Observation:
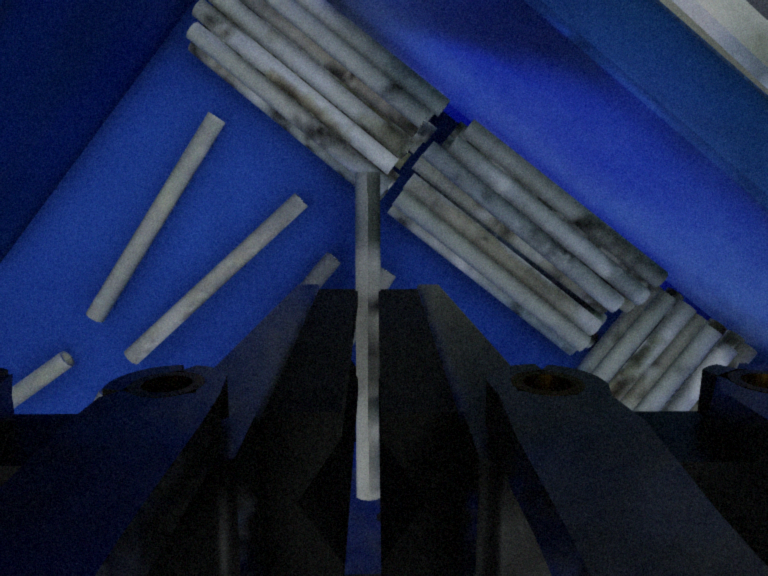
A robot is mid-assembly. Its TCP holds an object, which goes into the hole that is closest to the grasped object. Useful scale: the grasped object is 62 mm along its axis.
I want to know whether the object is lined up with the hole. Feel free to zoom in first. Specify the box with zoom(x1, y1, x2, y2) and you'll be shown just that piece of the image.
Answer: zoom(190, 250, 480, 540)
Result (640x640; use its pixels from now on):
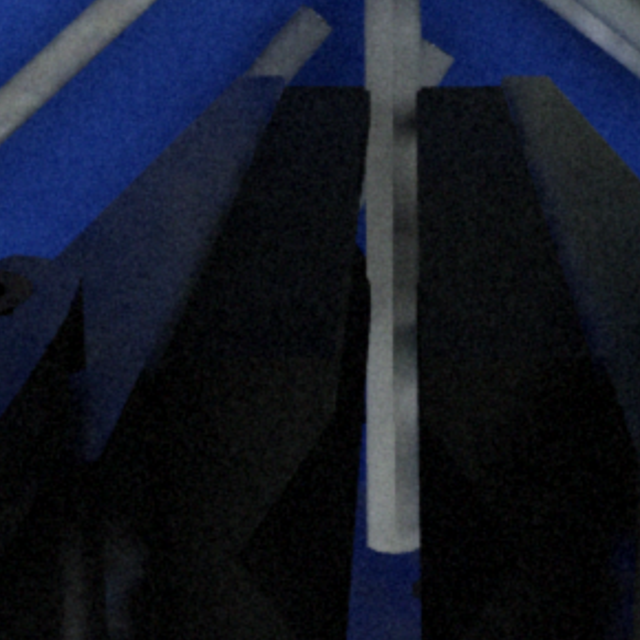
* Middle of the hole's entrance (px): (450, 588)
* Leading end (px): (395, 542)
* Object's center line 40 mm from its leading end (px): (391, 86)
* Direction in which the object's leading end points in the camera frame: [0.01, 1.00, 0.03]
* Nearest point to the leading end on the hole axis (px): (448, 520)
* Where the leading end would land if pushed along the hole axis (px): (397, 613)
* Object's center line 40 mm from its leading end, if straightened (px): (379, 88)

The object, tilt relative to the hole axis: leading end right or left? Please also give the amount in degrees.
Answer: Left, 1°

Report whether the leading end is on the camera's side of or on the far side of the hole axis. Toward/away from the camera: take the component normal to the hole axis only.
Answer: Camera's side

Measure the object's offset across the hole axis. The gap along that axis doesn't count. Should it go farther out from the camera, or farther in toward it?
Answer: Farther out from the camera, 4 mm.

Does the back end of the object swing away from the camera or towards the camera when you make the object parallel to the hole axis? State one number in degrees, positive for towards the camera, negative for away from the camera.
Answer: 4

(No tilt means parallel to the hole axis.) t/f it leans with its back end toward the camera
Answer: false
